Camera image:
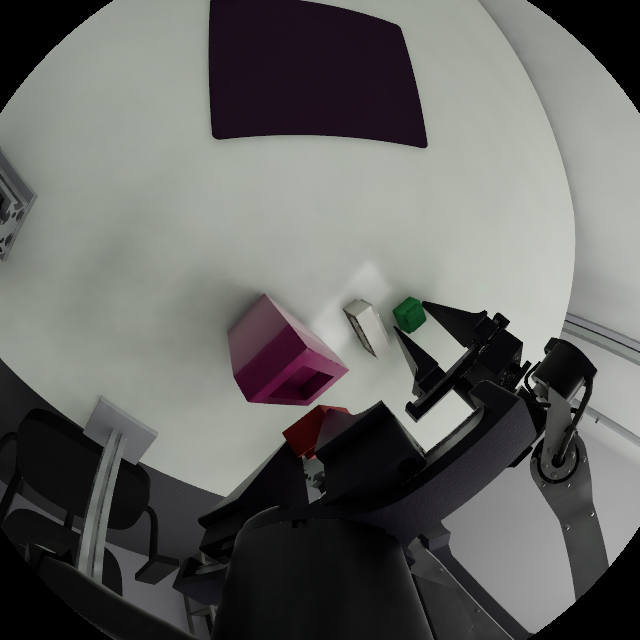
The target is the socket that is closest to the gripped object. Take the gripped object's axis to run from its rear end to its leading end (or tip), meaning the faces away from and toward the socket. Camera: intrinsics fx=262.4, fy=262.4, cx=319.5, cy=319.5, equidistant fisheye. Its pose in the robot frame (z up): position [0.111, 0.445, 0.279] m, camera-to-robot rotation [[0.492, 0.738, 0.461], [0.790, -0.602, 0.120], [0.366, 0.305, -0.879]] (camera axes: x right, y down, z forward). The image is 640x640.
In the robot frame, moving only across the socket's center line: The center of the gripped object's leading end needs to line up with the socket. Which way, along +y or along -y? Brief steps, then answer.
Move right ≈ 7.1 mm, along [0.08, 0.99, -0.06]
Move farther from the camera ≈ 1.9 mm, along [0.82, -0.10, -0.56]
y: 7.1 × 0.99 + 1.9 × -0.1 = 6.8 mm
=> +y
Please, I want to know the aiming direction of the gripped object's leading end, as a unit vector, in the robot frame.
[-0.54, 0.03, -0.84]
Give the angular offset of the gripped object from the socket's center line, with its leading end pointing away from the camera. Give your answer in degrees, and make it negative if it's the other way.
1
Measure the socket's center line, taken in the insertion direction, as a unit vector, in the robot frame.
[-0.56, 0.00, -0.83]
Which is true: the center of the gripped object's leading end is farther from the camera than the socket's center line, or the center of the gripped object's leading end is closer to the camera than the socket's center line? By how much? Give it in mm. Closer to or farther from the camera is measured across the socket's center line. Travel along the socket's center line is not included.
Can't tell exactly from this view: somewhere between 7.0 mm closer and 4.0 mm farther. I'd look again from closer, or from another side.
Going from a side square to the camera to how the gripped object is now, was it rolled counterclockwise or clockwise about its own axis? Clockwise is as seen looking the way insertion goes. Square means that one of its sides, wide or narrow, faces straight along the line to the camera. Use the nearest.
Counterclockwise
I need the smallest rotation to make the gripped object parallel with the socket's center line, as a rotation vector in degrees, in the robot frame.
[-1, 1, 1]
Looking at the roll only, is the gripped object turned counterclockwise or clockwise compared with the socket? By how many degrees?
1° clockwise
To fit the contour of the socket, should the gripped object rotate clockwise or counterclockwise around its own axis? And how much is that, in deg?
1° counterclockwise
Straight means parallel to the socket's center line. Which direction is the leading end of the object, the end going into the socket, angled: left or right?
right
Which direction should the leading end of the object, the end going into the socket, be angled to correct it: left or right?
left
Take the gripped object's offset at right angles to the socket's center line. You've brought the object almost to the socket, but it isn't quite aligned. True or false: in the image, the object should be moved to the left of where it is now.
False
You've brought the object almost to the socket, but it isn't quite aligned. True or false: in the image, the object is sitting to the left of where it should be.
True
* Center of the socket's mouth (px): (304, 385)
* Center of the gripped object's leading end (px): (318, 419)
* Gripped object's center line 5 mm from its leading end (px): (321, 424)
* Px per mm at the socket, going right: 1.3
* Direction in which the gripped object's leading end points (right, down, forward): [-0.55, -0.67, 0.49]
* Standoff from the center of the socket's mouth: 27.8 mm
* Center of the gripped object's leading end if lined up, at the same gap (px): (326, 414)
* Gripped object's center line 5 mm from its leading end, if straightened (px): (322, 424)
